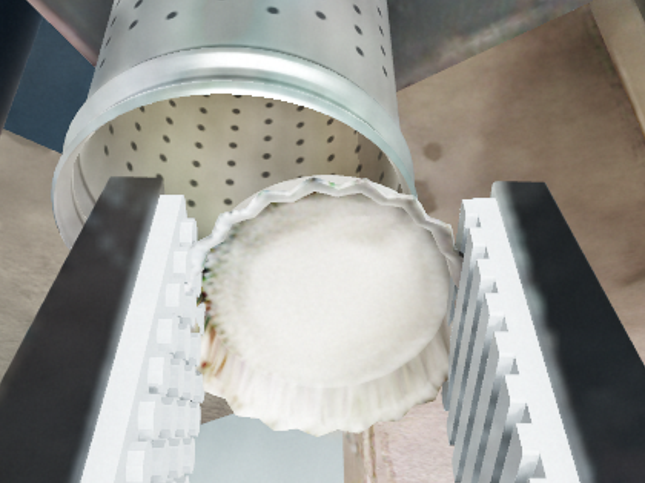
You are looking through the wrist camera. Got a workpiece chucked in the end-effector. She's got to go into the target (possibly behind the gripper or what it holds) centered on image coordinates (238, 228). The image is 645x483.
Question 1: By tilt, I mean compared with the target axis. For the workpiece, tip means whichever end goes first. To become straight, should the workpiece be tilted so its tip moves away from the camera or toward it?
It should be tilted so its tip moves toward the camera.
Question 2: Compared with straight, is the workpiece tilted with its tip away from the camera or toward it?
It's tilted with its tip away from the camera.
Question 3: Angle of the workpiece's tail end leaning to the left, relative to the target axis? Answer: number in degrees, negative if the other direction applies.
1
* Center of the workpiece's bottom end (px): (325, 285)
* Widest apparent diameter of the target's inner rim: 356 px
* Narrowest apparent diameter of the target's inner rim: 229 px
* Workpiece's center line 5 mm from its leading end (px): (326, 315)
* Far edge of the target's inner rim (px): (241, 324)
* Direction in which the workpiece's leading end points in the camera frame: [-0.02, -0.52, 0.86]
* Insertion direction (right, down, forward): [-0.02, -0.77, 0.63]
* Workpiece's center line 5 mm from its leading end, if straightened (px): (326, 327)
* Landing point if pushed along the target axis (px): (325, 228)
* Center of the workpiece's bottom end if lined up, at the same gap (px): (234, 285)
